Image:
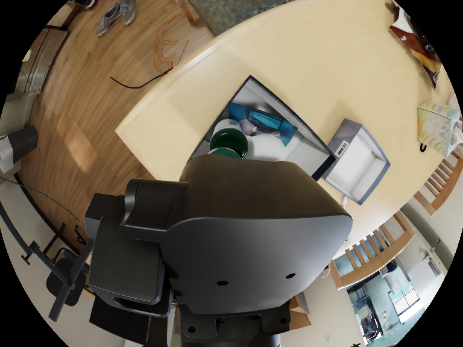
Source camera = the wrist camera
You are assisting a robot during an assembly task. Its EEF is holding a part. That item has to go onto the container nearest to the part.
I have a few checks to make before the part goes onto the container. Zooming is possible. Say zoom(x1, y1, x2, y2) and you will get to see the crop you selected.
zoom(170, 90, 270, 190)
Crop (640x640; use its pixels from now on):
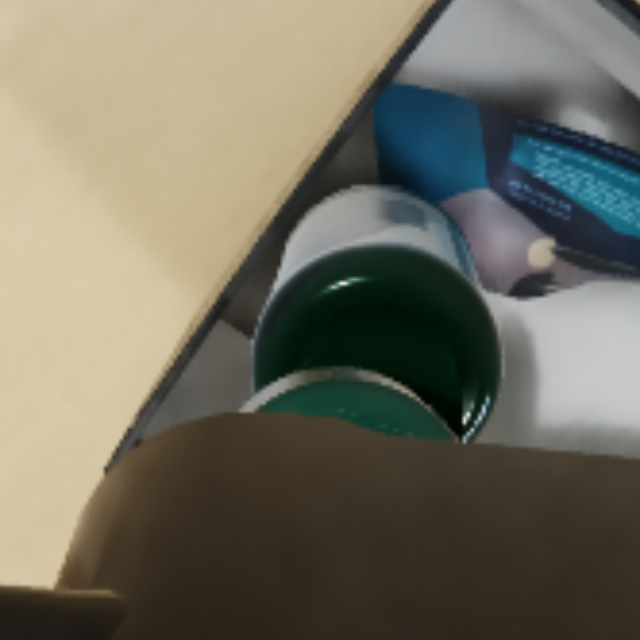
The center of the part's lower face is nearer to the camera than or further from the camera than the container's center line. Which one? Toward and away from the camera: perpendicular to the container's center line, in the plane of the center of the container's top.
Further
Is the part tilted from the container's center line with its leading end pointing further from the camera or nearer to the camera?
Further
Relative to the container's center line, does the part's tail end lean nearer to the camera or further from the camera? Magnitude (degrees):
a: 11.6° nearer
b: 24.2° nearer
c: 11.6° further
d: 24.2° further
a
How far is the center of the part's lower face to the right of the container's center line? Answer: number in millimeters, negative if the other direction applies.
-6.5
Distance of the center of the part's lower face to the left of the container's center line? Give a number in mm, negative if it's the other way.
6.5
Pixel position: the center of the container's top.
x=376, y=418
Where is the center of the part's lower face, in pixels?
x=333, y=488
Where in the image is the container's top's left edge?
x=287, y=414
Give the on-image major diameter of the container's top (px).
176
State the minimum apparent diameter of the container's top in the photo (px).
162
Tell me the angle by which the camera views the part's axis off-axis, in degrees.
14.8
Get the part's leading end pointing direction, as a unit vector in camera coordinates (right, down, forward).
[-0.13, -0.29, 0.95]
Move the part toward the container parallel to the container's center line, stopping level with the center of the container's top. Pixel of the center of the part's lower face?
x=338, y=439
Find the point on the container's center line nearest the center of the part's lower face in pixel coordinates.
x=376, y=465
